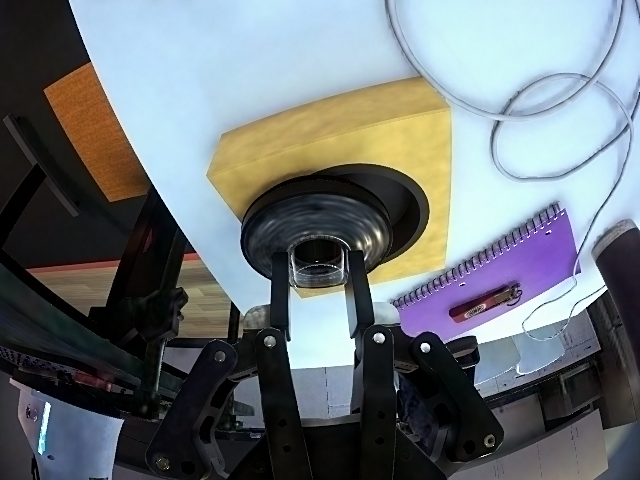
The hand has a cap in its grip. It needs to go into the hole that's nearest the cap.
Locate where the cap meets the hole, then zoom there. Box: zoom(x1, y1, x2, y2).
zoom(180, 80, 550, 450)
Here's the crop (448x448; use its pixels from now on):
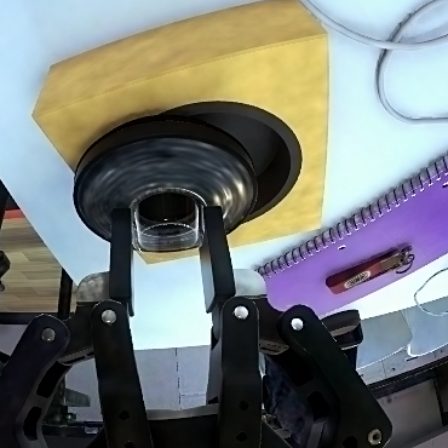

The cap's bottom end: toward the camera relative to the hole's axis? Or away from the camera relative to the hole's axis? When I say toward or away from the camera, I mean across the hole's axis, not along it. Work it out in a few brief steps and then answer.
Leading end at (164, 177), hole at (207, 180)
Gap along the axis ≈ 1.8 mm
Pushed straight in, it lands at (164, 174)
Its miss has a component of 9.8 px toward the camera
Scale that way ≈ 1.45 px/mm
Offset = 9.8 / 1.45 = 6.8 mm
Final answer: toward

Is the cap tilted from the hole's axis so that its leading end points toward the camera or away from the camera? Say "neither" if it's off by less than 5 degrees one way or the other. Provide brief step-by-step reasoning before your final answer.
If it were straight, the cap would be seen about 49° from end-on
It's seen about 47° from end-on
Its rear end leans 49 - 47 = 2° toward the camera, so its leading end points away from the camera
Final answer: neither

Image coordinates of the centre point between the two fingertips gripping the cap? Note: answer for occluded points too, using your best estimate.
(166, 220)

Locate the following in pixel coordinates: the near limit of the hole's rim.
(205, 113)

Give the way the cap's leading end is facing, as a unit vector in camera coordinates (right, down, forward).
[-0.05, -0.76, 0.64]

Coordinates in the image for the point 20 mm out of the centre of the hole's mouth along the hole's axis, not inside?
(213, 215)

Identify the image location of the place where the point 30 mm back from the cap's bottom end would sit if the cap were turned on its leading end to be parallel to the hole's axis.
(167, 236)

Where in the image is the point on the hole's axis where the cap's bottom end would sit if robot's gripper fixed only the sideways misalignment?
(208, 182)

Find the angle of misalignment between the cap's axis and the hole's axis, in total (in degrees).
2 degrees
